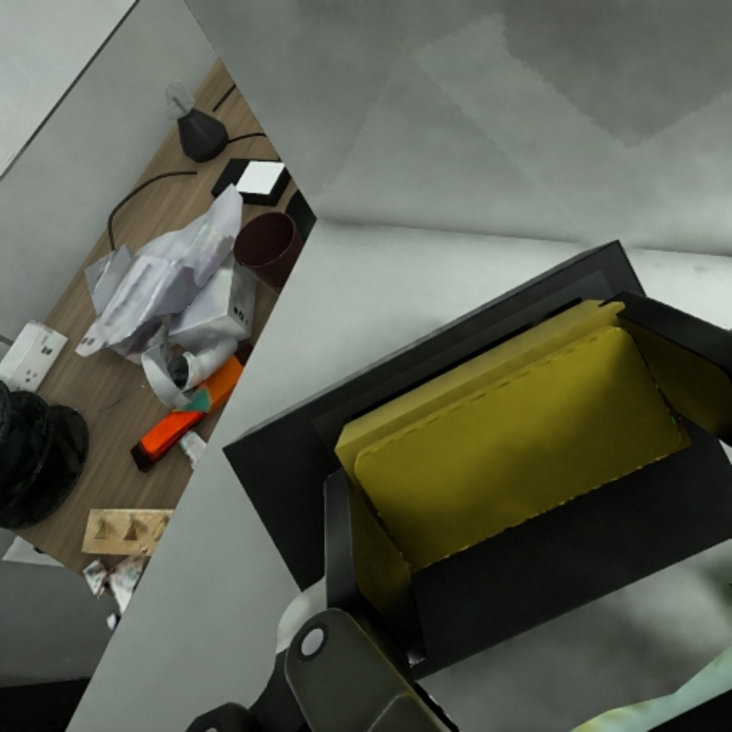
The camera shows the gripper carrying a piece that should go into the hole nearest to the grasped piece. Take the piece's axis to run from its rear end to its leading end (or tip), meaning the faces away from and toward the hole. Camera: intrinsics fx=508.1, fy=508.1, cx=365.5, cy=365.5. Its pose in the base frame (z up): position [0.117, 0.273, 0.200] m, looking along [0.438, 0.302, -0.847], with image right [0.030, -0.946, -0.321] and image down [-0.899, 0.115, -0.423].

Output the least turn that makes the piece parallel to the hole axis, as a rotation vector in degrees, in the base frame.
[0, 3, 1]
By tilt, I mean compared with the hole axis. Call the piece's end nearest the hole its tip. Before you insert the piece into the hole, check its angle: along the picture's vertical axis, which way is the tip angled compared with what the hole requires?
Up
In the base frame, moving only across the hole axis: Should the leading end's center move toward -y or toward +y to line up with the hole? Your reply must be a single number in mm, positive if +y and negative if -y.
0.1
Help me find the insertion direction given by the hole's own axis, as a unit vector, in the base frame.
[0.52, 0.23, -0.82]
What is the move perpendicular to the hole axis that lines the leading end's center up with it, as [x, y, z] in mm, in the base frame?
[0.0, 0.1, 0.0]
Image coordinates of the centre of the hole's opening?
(488, 419)
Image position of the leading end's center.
(492, 422)
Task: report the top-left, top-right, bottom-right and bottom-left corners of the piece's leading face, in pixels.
(344, 425), (587, 299), (647, 419), (405, 534)
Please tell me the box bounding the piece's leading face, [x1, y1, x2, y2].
[344, 299, 647, 534]
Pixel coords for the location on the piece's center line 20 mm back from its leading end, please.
(509, 448)
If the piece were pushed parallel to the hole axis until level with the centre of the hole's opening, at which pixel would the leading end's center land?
(489, 419)
